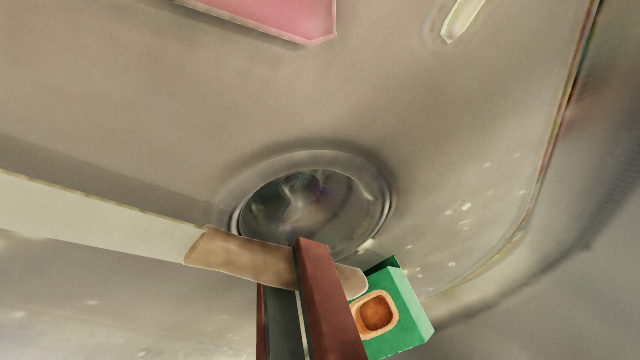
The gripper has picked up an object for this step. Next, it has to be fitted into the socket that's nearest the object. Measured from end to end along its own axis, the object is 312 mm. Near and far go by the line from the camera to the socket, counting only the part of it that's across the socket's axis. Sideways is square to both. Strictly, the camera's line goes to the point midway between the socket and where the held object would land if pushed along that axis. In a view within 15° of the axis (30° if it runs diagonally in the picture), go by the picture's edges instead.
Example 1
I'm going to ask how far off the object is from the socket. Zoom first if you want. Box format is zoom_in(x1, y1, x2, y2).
zoom_in(290, 160, 490, 360)
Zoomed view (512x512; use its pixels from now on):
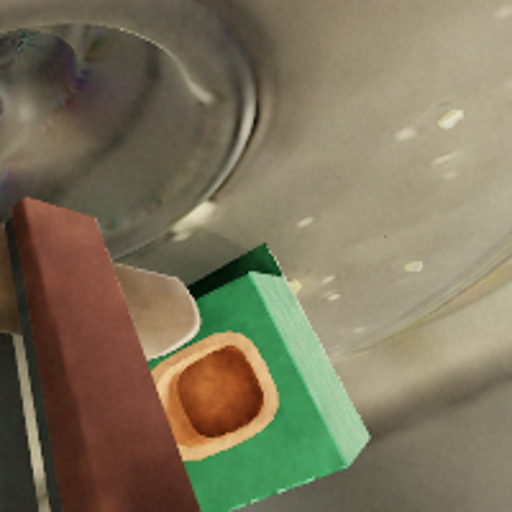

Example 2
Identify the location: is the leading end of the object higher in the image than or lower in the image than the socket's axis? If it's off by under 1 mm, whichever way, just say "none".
higher

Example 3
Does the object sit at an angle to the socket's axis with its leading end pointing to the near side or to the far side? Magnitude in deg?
near side, 13.7°

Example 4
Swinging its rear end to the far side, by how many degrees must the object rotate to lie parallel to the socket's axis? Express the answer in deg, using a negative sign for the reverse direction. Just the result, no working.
-13.7

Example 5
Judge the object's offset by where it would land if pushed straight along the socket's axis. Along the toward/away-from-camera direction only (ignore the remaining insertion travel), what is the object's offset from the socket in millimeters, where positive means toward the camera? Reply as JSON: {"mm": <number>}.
{"mm": -1.8}

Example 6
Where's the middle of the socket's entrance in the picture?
(207, 395)

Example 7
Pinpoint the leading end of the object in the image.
(173, 325)

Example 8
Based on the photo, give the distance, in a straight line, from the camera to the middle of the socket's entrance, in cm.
17.7 cm

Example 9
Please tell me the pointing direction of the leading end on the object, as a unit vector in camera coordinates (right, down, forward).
[0.72, 0.42, 0.55]

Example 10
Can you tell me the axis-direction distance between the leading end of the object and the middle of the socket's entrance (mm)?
7.9 mm

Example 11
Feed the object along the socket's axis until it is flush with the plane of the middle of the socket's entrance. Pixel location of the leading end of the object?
(185, 325)
